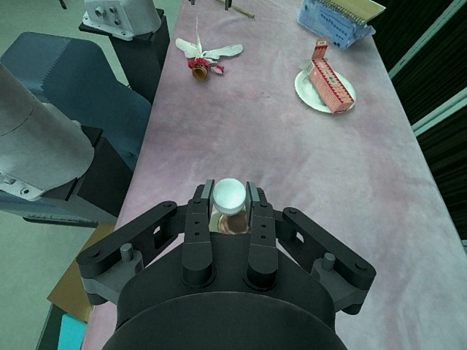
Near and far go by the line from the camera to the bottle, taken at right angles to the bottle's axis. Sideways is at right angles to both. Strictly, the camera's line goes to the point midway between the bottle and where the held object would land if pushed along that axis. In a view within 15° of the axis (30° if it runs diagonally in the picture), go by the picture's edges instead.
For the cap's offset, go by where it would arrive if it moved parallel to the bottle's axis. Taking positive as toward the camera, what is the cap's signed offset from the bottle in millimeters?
-10.6 mm
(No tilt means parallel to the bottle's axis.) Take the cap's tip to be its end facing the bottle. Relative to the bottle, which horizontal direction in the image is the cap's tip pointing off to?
Right
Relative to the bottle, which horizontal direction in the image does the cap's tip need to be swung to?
Left
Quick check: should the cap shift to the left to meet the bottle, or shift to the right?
It should shift to the right.
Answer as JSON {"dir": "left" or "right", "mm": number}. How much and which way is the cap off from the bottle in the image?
{"dir": "left", "mm": 15.0}
